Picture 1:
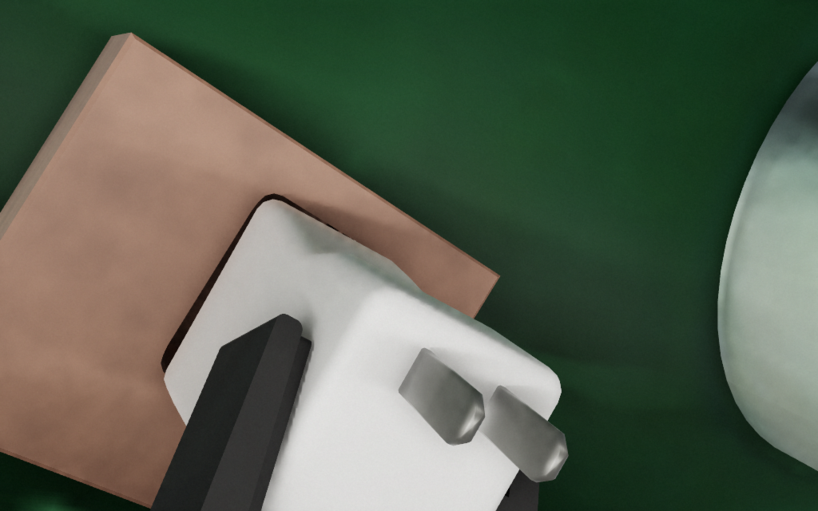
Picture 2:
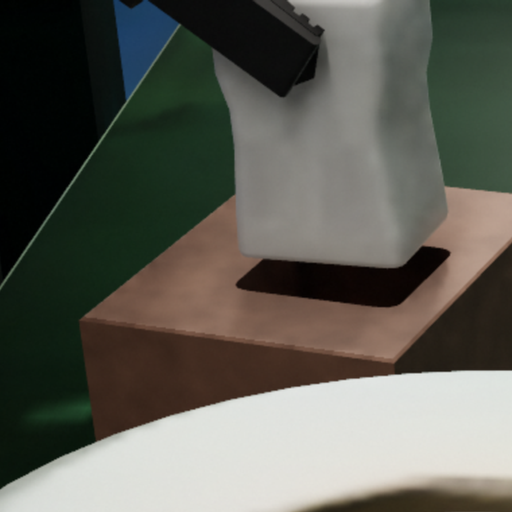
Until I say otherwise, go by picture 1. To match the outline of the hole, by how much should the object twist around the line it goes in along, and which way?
Clockwise, 3.0°.
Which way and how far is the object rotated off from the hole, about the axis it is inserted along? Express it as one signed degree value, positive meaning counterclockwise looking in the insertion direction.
+3.0°
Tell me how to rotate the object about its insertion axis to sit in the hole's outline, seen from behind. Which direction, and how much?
Clockwise, 3.0 degrees
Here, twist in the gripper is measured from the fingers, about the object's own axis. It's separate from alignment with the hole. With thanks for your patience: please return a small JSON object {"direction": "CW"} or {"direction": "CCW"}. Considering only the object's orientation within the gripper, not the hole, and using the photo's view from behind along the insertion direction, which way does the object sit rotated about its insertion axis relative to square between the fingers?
{"direction": "CCW"}
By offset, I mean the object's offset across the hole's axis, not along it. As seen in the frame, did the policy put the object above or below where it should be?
Above
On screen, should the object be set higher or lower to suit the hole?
lower
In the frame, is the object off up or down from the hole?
up
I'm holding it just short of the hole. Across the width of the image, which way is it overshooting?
To the left.
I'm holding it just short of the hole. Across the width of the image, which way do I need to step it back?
To the right.
